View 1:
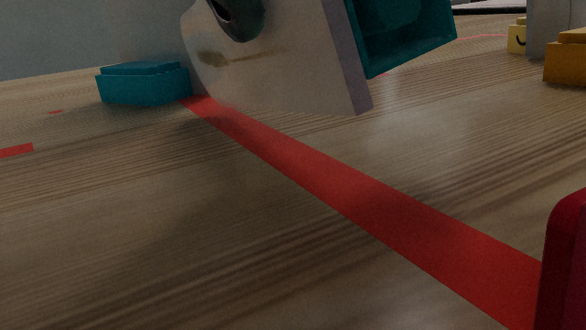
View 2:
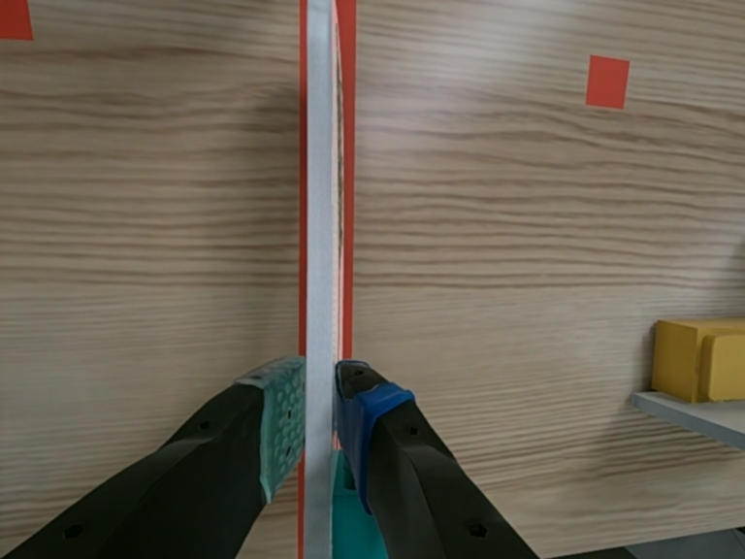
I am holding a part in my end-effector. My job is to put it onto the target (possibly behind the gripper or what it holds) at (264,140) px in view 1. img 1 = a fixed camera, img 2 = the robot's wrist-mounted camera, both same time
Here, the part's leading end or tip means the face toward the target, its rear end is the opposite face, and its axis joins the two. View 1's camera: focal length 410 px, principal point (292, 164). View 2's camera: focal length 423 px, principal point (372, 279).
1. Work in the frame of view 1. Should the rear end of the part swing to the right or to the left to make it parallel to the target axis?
Right

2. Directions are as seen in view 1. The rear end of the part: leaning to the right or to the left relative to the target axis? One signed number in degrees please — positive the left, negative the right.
13

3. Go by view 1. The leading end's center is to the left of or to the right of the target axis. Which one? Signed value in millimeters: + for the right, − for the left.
0.9

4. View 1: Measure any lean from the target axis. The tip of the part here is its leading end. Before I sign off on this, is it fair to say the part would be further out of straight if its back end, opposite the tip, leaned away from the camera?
Yes

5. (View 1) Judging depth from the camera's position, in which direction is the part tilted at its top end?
Away from the camera's position
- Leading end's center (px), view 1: (262, 108)
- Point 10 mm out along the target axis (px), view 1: (261, 117)
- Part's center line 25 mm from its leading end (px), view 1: (240, 49)
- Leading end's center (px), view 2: (334, 271)
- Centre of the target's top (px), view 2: (326, 270)
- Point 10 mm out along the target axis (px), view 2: (329, 271)
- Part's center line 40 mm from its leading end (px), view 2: (324, 260)
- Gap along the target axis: 13.4 mm
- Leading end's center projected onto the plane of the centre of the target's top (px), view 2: (329, 269)
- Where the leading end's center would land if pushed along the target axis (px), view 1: (266, 139)
